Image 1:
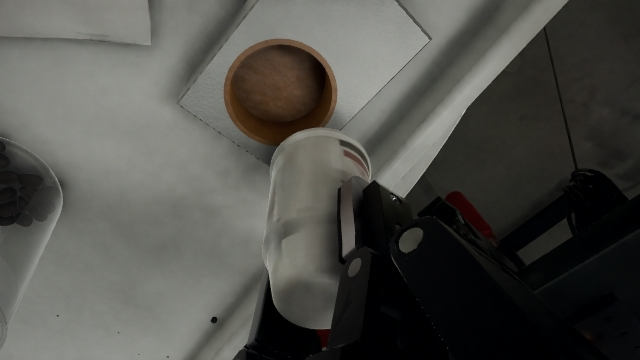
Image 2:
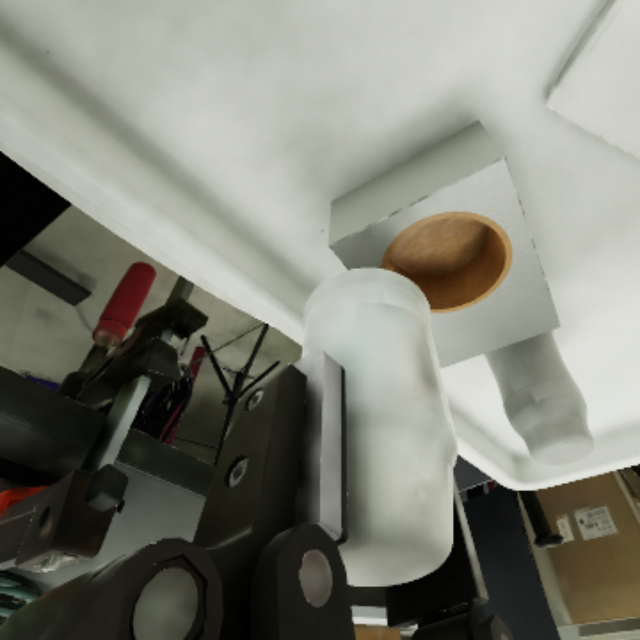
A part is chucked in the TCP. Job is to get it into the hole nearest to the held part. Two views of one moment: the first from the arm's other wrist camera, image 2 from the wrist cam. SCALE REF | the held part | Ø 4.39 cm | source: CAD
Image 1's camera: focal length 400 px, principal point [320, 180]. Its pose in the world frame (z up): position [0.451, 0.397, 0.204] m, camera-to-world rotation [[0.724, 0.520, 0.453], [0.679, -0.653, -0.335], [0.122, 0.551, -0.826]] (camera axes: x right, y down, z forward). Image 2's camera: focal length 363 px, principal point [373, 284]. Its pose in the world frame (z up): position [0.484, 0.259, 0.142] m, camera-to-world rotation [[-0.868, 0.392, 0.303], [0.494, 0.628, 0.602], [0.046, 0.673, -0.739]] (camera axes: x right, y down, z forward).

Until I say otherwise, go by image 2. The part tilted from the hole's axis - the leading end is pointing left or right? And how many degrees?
2° left
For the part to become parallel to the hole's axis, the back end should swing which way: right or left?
left
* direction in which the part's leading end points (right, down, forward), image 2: [-0.05, -0.57, 0.82]
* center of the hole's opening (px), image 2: [445, 268]
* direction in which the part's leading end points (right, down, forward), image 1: [0.00, -0.58, 0.81]
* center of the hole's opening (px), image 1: [281, 96]
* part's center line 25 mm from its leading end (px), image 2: [370, 375]
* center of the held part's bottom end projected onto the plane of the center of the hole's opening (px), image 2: [365, 282]
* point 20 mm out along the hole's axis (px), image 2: [457, 306]
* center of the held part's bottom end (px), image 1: [320, 170]
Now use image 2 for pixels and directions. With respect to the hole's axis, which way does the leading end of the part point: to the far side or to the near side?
far side
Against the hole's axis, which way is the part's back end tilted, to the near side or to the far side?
near side
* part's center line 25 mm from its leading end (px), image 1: [320, 207]
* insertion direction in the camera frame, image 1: [-0.12, -0.55, 0.83]
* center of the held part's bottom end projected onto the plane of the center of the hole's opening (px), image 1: [315, 149]
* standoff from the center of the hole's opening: 19.1 mm
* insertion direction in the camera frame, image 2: [-0.05, -0.67, 0.74]
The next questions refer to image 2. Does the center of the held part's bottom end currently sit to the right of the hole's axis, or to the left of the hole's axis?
left
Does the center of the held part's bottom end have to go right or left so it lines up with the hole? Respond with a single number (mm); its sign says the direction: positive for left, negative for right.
-31.2
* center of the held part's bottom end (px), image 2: [366, 319]
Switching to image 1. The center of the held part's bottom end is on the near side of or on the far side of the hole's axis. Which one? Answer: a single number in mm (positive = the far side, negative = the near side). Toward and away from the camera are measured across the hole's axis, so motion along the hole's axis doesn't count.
29.2
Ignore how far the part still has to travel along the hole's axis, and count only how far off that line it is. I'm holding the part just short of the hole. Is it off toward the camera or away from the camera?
It's off away from the camera.
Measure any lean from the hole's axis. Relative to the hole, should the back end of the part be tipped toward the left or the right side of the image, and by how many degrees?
Toward the right side, 7 degrees
